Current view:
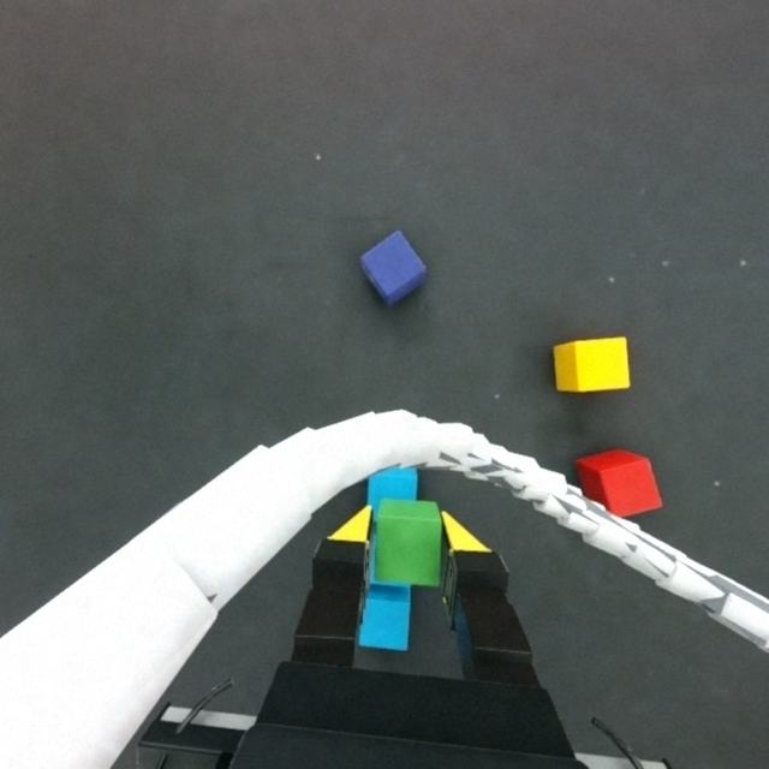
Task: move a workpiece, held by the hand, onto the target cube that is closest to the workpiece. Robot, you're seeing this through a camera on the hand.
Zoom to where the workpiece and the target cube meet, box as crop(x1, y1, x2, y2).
crop(350, 430, 480, 560)
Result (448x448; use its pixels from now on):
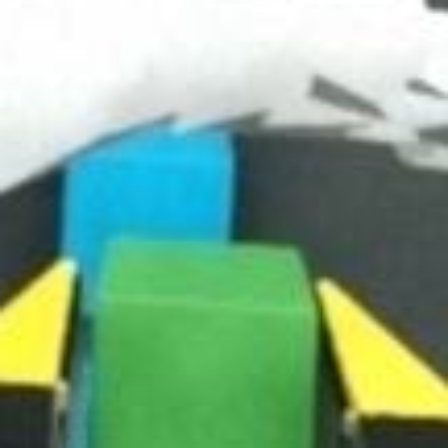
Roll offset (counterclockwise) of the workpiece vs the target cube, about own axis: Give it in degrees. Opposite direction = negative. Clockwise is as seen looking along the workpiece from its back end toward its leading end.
1
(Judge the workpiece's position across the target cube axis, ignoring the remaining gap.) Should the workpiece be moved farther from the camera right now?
No
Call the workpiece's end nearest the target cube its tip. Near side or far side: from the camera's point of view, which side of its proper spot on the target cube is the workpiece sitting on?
Far side
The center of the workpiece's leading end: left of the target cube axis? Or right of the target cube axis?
right
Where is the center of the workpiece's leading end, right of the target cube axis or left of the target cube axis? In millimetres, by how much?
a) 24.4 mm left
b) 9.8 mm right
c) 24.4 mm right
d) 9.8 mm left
b
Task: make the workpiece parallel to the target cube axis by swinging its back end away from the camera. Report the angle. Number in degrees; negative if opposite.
4
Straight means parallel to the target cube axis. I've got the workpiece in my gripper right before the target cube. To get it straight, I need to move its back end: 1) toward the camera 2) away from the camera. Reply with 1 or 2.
2
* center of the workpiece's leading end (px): (199, 337)
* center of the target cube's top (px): (144, 238)
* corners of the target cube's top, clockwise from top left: (66, 149), (233, 161), (223, 328), (56, 315)
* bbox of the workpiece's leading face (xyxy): [99, 234, 298, 442]
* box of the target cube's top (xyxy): [56, 149, 233, 328]
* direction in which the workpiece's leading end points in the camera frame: [0.06, 0.06, 1.00]
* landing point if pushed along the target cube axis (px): (197, 274)
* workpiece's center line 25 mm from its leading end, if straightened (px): (200, 414)
